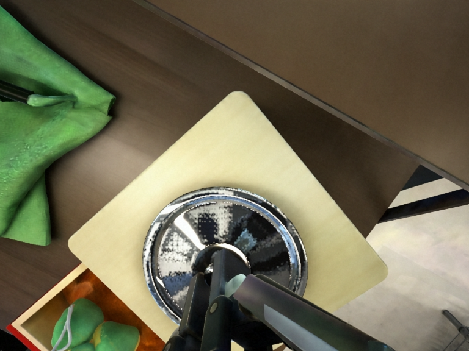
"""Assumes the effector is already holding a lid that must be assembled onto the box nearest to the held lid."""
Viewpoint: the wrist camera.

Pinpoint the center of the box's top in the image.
(224, 259)

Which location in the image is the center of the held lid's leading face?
(222, 266)

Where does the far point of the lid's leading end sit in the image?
(210, 336)

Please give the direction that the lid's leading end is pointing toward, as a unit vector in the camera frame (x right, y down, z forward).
[0.12, -0.17, 0.98]

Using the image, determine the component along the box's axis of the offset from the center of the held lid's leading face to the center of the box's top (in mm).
8.6 mm

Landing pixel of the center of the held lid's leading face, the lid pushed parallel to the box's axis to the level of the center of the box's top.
(224, 259)

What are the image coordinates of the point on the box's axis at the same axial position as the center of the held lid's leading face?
(222, 266)

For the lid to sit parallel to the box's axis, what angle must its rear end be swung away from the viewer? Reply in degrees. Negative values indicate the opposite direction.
2

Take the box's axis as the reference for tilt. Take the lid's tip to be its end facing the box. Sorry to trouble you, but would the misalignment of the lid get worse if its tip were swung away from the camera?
Yes

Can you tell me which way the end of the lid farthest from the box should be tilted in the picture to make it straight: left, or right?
Right

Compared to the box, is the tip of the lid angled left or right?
Right.
